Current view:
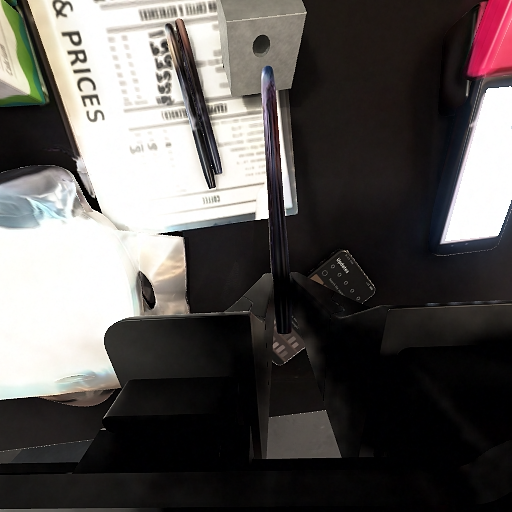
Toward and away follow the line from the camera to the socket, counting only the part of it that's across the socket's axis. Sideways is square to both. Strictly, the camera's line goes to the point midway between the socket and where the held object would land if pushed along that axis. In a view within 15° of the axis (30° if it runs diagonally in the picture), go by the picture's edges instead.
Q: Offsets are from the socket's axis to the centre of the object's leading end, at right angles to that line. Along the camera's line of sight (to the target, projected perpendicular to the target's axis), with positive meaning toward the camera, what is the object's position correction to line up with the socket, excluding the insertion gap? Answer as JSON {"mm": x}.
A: {"mm": -3}
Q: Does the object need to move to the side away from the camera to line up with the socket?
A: Yes
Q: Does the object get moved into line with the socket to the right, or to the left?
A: right
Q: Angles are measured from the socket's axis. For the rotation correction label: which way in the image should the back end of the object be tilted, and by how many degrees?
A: Right, 10.9°
